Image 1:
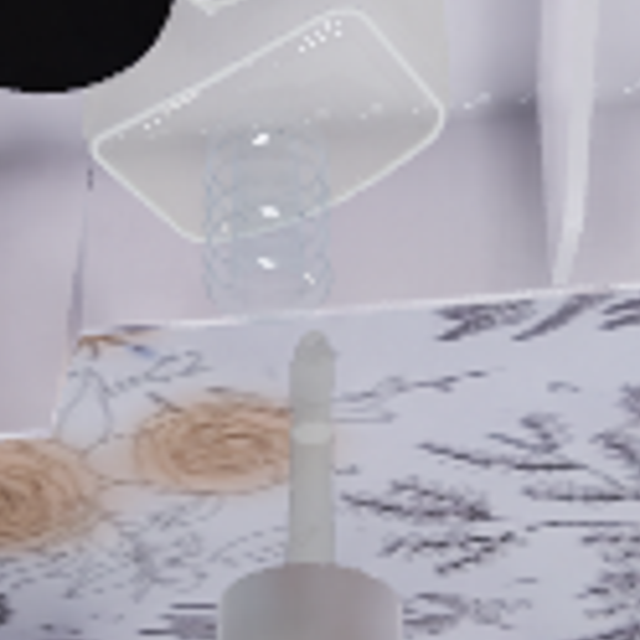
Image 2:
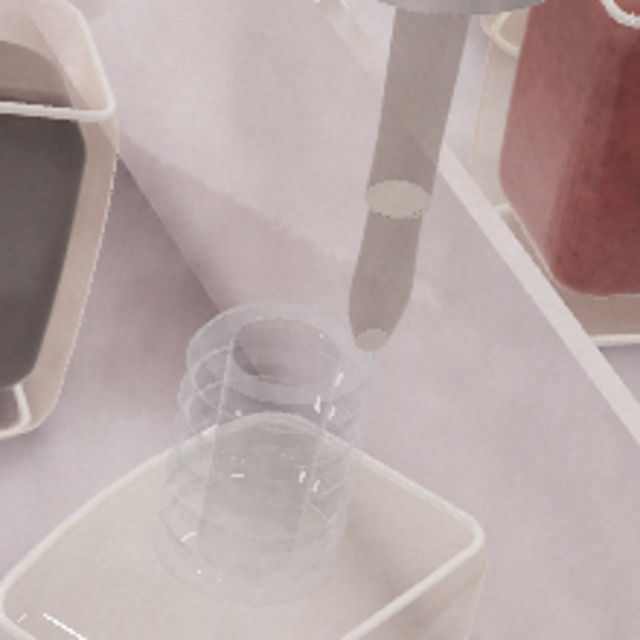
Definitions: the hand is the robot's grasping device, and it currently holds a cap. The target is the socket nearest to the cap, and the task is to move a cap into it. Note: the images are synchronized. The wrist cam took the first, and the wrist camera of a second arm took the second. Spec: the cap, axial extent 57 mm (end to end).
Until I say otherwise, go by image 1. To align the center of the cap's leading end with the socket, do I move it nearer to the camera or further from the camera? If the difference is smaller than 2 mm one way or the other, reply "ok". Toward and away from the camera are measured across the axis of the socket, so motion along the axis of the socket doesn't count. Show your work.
Image 1: leading end at (312, 337), socket at (268, 290)
Image 2: leading end at (371, 340), socket at (285, 352)
Let g be the gap along the axis, d the offset away from image 1's camera, and s the offset to the right in image 1
s ≈ 3.8 mm
In image 1 it looks 4.1 mm out along the axis: 0.8 g + 0.6 d - 0.01 s = 4.1
In image 2 it looks 1.5 mm out along the axis: 0.8 g - 0.55 d + 0.24 s = 1.5
Solving: g = 2.9 mm, d = 3.1 mm
Answer: Nearer

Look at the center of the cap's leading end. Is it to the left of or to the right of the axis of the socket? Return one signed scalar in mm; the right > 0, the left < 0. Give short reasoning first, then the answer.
Leading end at (312, 337), socket at (268, 290)
Gap along the axis ≈ 2.8 mm
Pushed straight in, it lands at (311, 311)
Its miss has a component of 43.0 px to the right
Scale that way ≈ 11.2 px/mm
Offset = 43.0 / 11.2 = 3.8 mm
Answer: 3.8
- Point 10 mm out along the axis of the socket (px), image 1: (269, 386)
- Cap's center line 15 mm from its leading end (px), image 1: (311, 482)
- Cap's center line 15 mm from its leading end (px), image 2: (412, 126)
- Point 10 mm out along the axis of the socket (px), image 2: (313, 215)
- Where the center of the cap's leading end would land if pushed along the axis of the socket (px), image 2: (363, 377)
